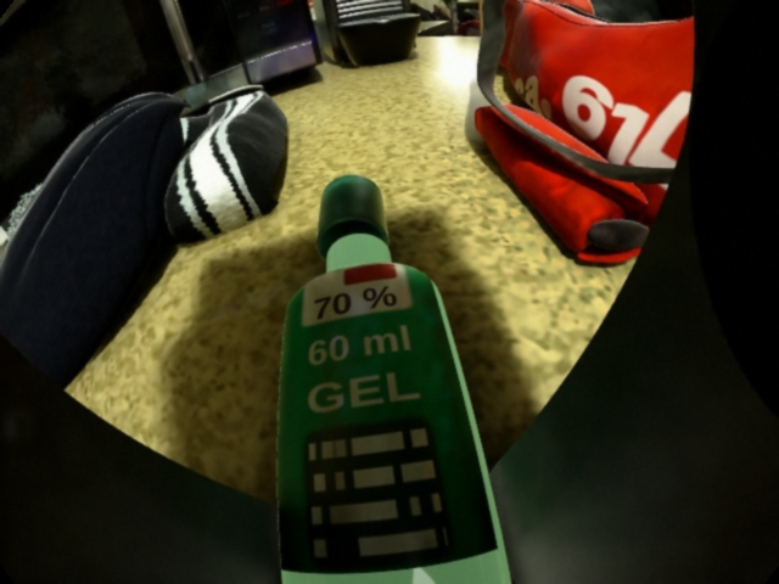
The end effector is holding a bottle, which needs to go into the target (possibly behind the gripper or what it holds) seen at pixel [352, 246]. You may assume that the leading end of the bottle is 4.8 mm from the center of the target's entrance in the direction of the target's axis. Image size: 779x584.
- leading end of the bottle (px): (358, 259)
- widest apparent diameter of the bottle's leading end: 64 px
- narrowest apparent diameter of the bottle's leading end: 48 px
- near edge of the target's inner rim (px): (351, 219)
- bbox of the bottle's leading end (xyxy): [326, 233, 390, 281]
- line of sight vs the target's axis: 42.2°
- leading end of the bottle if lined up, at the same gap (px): (352, 257)
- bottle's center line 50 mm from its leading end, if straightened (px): (367, 427)
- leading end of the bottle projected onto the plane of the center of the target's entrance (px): (358, 248)
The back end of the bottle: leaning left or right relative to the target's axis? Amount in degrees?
right, 1.6°
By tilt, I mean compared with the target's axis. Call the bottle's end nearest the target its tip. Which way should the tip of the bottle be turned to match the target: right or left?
Right
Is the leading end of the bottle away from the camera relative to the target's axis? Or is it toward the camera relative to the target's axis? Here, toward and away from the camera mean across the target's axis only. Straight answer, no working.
away
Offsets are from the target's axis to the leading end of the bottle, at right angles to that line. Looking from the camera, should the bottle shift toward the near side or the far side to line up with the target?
Near side
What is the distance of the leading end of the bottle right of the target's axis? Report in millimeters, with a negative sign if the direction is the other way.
1.8
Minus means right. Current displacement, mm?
-1.8 mm
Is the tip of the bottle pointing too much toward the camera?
No
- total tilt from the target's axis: 3.5°
